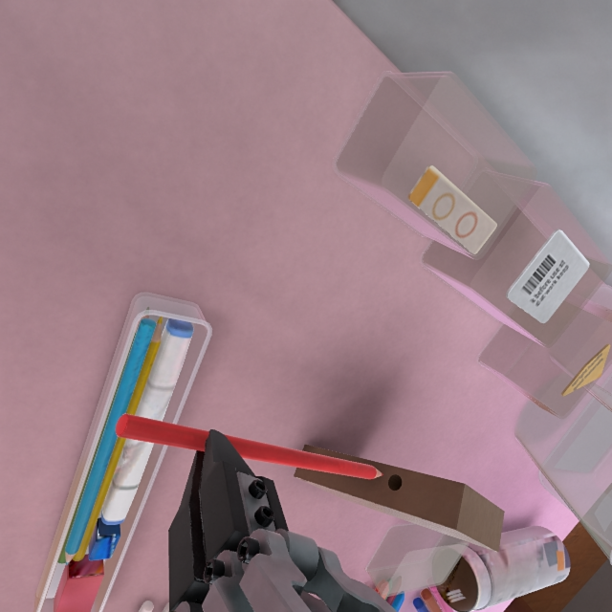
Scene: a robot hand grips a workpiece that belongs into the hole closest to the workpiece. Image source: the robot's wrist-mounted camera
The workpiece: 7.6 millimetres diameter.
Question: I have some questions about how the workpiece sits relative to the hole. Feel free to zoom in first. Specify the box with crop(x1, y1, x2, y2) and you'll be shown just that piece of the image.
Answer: crop(330, 430, 430, 530)
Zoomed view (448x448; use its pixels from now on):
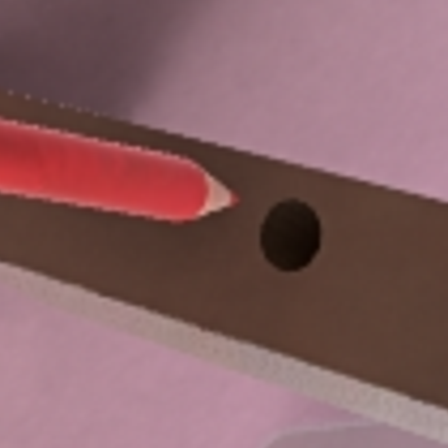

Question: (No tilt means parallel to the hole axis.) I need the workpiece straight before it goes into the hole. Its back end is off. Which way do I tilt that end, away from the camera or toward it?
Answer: Away from the camera.

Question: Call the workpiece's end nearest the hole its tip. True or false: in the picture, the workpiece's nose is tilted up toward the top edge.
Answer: True

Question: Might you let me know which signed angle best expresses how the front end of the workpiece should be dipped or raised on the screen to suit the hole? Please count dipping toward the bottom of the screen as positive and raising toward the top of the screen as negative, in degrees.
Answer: +9°

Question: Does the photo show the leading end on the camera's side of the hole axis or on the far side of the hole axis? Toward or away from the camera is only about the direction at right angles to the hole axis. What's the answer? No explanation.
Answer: Far side

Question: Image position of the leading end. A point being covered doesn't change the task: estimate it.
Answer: (235, 199)

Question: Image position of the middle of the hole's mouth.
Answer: (290, 235)

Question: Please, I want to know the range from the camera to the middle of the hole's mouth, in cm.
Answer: 28.0 cm

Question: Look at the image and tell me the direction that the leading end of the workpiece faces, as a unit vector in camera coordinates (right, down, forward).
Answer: [0.63, 0.36, 0.69]

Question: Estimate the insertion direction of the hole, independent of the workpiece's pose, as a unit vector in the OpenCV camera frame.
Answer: [0.62, 0.52, 0.59]

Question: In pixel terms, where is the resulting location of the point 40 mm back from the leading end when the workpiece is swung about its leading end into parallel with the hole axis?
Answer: (64, 101)

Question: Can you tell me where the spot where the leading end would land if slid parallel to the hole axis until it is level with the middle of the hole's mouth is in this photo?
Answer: (261, 214)

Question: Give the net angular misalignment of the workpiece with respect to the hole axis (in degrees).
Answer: 11°
